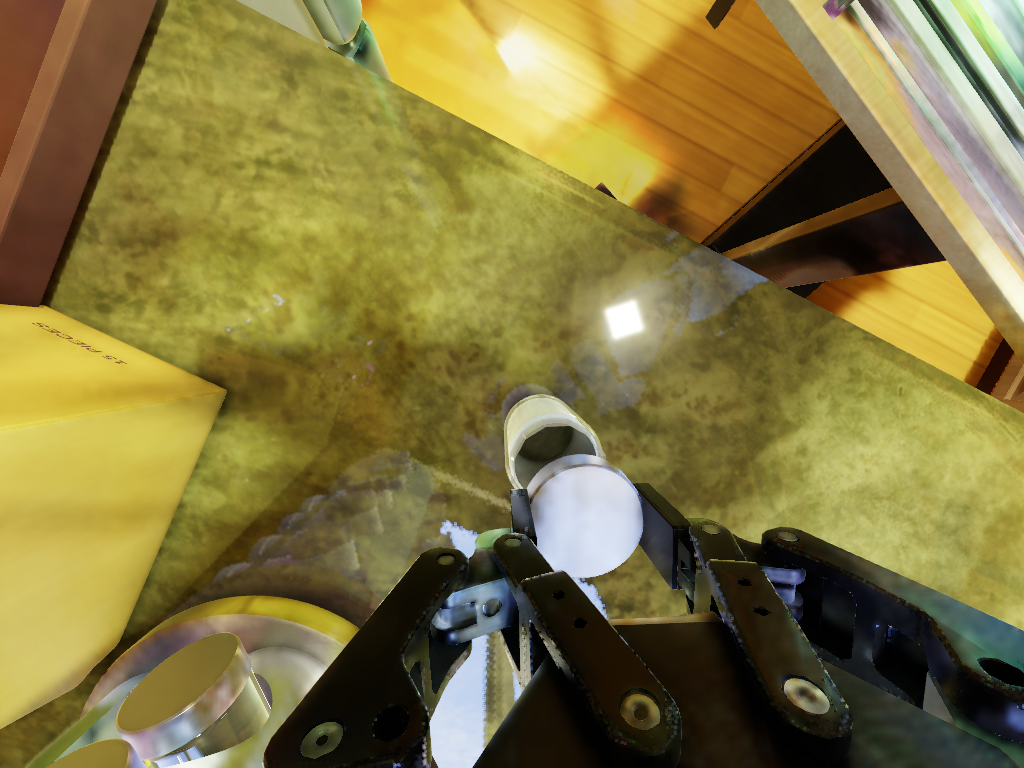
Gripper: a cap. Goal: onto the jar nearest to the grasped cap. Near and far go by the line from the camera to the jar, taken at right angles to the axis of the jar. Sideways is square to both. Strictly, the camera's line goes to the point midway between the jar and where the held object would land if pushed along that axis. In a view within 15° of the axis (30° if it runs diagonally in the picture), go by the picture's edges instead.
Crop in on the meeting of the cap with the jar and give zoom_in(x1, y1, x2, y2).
zoom_in(460, 340, 740, 620)
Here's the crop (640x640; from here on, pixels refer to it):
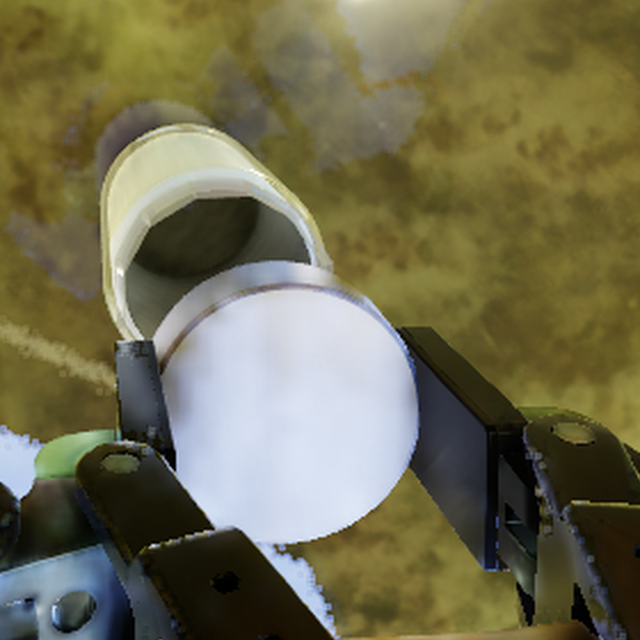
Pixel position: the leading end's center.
(271, 385)
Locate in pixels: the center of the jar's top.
(225, 296)
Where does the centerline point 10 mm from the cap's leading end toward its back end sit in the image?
(283, 409)
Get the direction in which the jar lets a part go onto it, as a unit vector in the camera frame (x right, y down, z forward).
[-0.04, -0.09, 0.99]
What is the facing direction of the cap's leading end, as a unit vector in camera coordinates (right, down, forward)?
[-0.03, -0.09, 1.00]
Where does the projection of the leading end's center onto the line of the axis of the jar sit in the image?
(227, 300)
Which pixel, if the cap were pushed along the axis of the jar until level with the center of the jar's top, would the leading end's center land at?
(268, 379)
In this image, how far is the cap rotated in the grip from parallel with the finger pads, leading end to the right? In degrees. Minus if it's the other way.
2
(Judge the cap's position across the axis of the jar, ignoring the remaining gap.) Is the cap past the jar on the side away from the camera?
Yes
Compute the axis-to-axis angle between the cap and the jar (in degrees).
1
